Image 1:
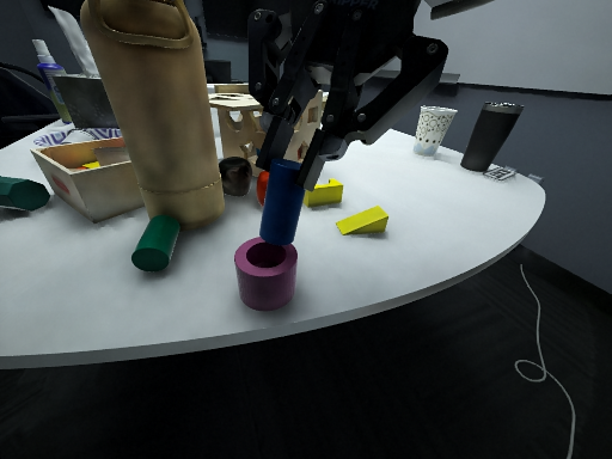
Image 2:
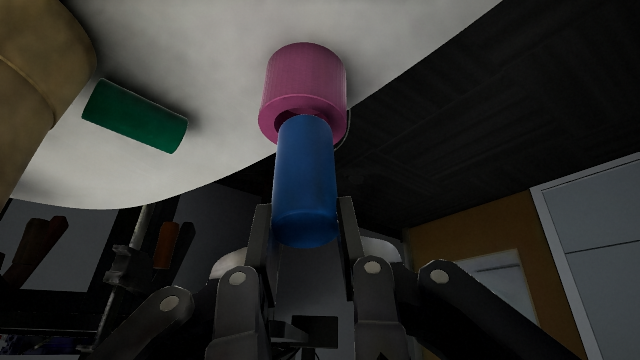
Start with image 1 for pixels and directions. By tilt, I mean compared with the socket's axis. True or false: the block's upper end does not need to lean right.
true

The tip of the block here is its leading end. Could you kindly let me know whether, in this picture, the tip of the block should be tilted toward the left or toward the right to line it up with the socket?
The tip should be tilted toward the right.

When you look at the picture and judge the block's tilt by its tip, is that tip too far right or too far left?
The tip is too far left.

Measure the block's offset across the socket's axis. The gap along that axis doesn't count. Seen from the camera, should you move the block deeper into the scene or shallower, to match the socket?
Shallower

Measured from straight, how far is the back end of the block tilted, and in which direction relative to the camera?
7°, away from the camera

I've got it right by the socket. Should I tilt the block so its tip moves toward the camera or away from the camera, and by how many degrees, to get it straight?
Tip away from the camera, 7°

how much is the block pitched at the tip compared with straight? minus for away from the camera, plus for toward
+7°

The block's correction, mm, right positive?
-8.6 mm

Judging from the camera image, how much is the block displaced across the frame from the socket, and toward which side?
8.6 mm toward the right

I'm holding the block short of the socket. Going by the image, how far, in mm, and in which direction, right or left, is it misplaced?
8.6 mm, right
